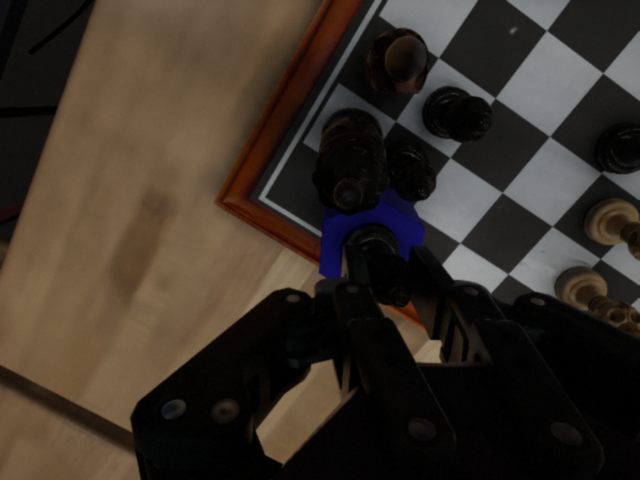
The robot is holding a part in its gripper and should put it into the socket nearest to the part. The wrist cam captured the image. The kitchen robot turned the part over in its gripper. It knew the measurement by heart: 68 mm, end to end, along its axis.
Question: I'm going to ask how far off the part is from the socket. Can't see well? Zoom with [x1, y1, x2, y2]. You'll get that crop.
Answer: [260, 170, 500, 410]
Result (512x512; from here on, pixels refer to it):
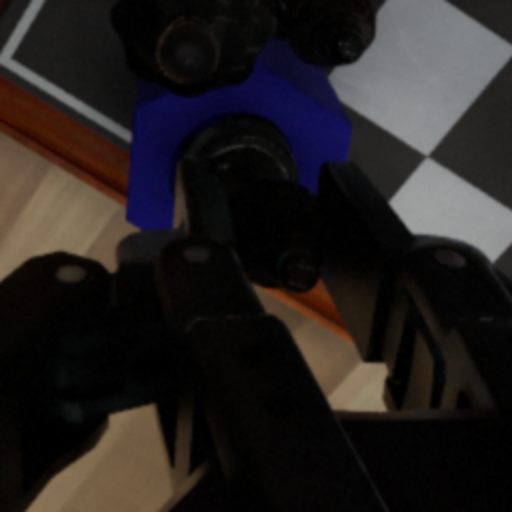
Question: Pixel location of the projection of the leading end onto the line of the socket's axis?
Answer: (236, 183)
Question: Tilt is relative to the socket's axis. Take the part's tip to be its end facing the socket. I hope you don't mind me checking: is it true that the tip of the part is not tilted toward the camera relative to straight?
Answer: Yes
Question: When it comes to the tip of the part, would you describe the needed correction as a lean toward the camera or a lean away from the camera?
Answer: Toward
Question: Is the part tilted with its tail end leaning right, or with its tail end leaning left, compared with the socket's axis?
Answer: Right
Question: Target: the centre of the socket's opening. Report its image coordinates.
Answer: (235, 175)
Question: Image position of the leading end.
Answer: (239, 179)
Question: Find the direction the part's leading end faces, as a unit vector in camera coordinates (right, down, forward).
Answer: [-0.02, -0.19, 0.98]
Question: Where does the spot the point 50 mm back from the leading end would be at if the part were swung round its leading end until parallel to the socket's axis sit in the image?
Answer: (250, 284)
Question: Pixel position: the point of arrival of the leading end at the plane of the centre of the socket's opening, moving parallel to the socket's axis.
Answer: (238, 171)
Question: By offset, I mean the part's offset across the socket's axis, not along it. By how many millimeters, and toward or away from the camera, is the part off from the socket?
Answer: 1 mm toward the camera.
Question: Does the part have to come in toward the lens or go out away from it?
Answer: out
